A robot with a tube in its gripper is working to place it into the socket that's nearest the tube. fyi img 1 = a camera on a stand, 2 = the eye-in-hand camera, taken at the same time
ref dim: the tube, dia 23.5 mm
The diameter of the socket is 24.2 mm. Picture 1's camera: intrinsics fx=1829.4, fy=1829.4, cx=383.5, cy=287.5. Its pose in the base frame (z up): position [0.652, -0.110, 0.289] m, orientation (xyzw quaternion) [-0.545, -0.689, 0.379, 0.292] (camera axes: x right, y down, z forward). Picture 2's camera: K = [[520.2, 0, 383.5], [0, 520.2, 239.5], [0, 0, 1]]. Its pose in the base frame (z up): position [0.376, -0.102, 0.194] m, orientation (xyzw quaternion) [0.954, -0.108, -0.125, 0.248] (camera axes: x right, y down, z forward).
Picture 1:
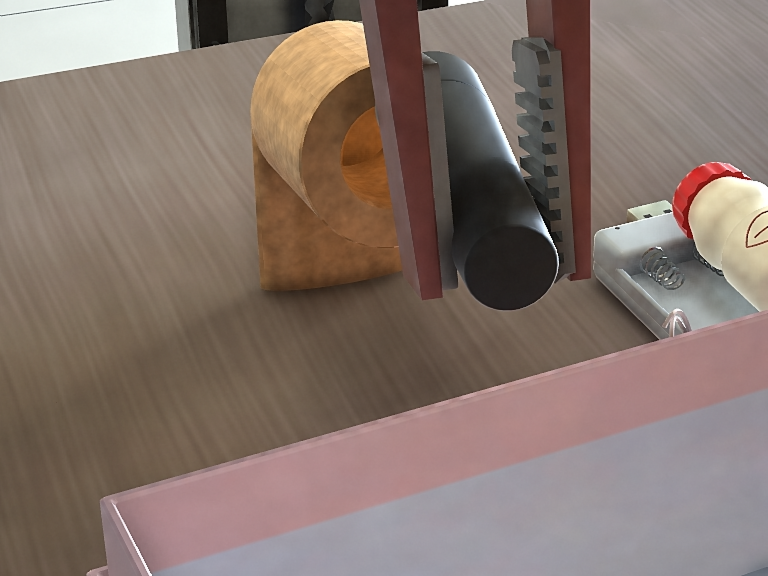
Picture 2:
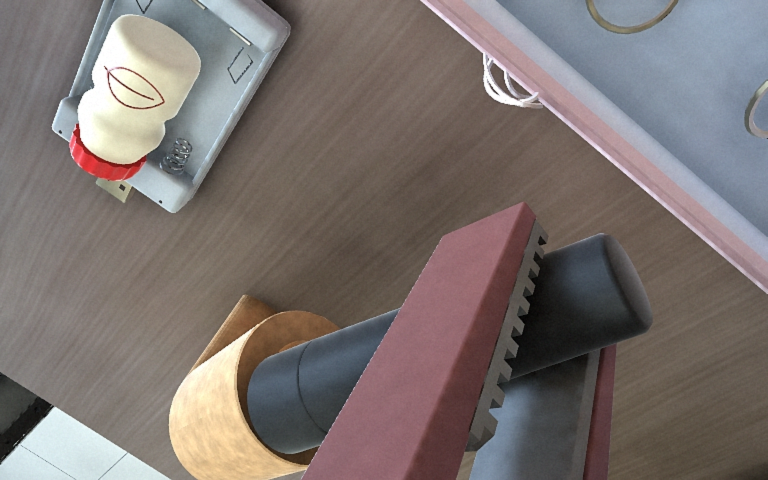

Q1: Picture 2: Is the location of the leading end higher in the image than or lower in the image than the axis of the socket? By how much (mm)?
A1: lower, 2.0 mm
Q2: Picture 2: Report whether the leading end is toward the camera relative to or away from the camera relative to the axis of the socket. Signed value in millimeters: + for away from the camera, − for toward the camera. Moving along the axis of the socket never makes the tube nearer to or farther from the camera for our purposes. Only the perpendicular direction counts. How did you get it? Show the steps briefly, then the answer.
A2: Picture 2: leading end at x=285, y=402, socket at x=308, y=383
Picture 1: leading end at x=429, y=102, socket at x=393, y=155
Let g be the gap along the axis, d the offset away from picture 2's camera, and s the offset downward in picture 2
s ≈ 2.0 mm
In picture 2 it looks -6.9 mm out along the axis: 0.56 g + 0.83 d - 0.01 s = -6.9
In picture 1 it looks -13.5 mm across the axis (down is positive): 0.97 d + 0.23 s = -13.5
Solving: g = 9.0 mm, d = -14.4 mm
Answer: -14.4
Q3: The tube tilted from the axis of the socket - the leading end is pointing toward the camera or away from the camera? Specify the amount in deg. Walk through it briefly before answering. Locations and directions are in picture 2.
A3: If it were straight, the tube would be seen about 31° from end-on
It's seen about 41° from end-on
Its back end leans 41 - 31 = 10° away from the camera, so its leading end points toward the camera
Answer: toward, 10°
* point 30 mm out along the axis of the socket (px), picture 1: x=436, y=190
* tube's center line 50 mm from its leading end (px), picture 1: x=474, y=193
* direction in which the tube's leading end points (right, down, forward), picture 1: [-0.15, -0.43, 0.89]
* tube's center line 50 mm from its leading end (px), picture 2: x=453, y=342
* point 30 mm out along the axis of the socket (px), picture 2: x=373, y=352
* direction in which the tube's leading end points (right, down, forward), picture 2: [-0.75, 0.40, 0.53]
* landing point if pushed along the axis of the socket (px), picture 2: x=267, y=410
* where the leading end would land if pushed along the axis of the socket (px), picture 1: x=416, y=93
